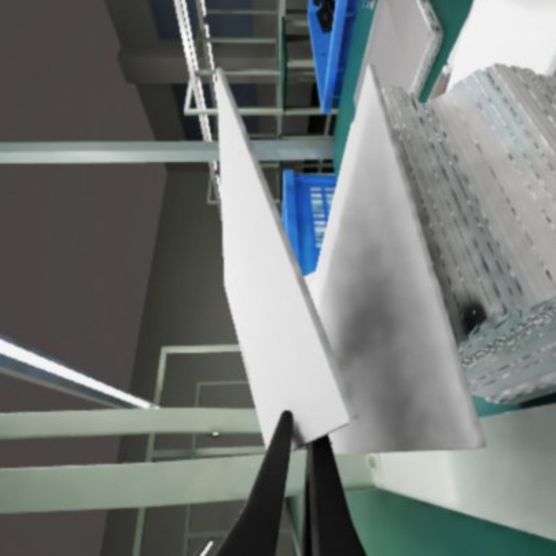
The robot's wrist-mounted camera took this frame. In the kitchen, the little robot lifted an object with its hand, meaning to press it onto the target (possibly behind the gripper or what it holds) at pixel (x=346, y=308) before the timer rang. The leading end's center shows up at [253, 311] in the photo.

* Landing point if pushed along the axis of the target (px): [345, 309]
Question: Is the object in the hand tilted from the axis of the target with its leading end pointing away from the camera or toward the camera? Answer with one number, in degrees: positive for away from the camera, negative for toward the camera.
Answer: 11
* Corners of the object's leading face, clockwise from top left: [222, 66], [360, 419], [272, 460], [227, 285]
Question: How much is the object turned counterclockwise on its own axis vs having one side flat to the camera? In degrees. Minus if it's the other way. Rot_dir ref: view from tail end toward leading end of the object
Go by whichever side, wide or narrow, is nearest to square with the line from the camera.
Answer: 22
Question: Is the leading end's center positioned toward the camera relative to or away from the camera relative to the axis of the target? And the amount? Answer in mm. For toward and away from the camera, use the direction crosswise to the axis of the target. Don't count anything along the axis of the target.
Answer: Unclear from this view: somewhere between 6.0 mm toward and 5.0 mm away. A closer look or another angle would help.
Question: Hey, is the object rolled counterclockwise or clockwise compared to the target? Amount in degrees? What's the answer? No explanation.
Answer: Counterclockwise, 2°
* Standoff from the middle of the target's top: 40.5 mm
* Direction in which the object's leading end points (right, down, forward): [0.95, -0.19, 0.26]
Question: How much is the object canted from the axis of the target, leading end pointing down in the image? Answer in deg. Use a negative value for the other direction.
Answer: -12
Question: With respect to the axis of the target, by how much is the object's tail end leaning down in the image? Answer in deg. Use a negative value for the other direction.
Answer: 12
